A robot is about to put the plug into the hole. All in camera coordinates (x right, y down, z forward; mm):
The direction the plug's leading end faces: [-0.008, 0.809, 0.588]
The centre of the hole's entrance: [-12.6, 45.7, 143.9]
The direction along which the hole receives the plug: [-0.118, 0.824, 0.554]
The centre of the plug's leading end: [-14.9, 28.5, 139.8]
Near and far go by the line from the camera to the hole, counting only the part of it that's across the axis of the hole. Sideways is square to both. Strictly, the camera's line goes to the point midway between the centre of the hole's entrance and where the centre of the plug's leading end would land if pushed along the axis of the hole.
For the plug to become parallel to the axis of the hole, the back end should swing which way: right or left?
right
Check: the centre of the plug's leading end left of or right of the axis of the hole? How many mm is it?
4.2 mm left
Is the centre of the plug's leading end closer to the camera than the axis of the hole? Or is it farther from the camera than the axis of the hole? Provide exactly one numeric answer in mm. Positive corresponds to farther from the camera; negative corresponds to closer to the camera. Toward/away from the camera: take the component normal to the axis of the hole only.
6.2
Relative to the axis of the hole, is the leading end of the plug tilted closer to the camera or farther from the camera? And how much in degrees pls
2.1 deg farther
